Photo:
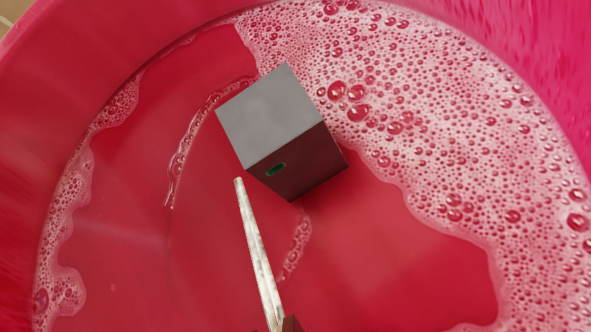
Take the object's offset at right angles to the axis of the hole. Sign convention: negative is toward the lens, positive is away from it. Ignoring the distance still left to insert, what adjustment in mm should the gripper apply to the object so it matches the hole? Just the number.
14.0

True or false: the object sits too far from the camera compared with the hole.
False

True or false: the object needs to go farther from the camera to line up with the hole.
True

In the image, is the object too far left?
Yes

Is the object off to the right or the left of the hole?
It's off to the left.

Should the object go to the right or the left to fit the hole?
It should go to the right.

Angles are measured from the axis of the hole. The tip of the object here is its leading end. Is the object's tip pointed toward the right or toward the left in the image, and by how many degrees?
Toward the right, 8°

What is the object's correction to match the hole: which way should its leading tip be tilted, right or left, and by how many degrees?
Left, 8 degrees

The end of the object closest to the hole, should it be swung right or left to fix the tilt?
It should be swung left.

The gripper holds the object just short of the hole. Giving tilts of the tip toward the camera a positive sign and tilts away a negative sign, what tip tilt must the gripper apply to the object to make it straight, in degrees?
+9°

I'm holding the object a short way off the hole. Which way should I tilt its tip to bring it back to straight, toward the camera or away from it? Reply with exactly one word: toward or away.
toward

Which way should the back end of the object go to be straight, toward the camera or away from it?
Away from the camera, by 9°.
